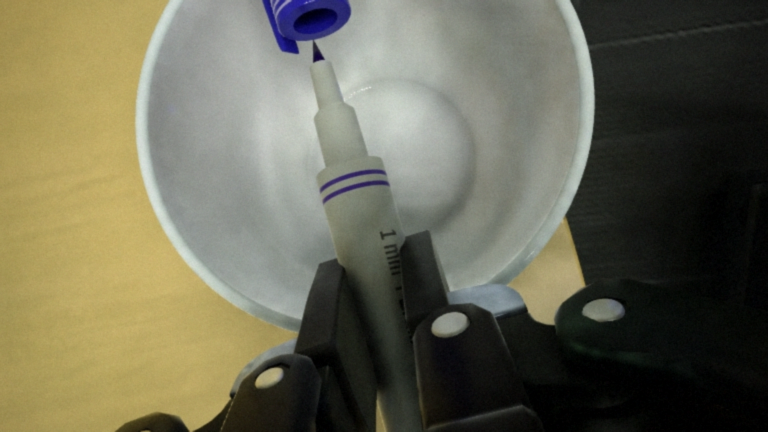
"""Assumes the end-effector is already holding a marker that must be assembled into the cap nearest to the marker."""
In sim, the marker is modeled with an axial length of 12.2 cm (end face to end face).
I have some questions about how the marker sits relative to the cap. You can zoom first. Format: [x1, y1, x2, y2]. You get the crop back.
[240, 0, 420, 180]
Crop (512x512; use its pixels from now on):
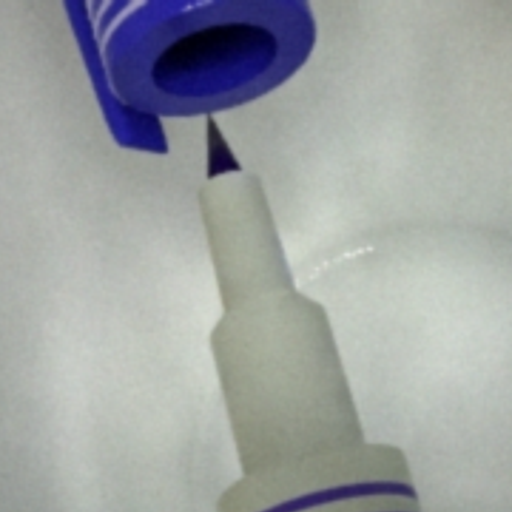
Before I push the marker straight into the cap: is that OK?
No. Swing the marker's back end 6° to the far side, pivoting on its leading end. Move the marker 0.0018 m right. Then slide it straight in.
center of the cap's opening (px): (215, 61)
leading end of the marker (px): (206, 107)
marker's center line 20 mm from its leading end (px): (265, 317)
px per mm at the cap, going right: 11.8
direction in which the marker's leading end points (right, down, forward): [-0.27, -0.94, 0.20]
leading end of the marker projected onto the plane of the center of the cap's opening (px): (197, 77)
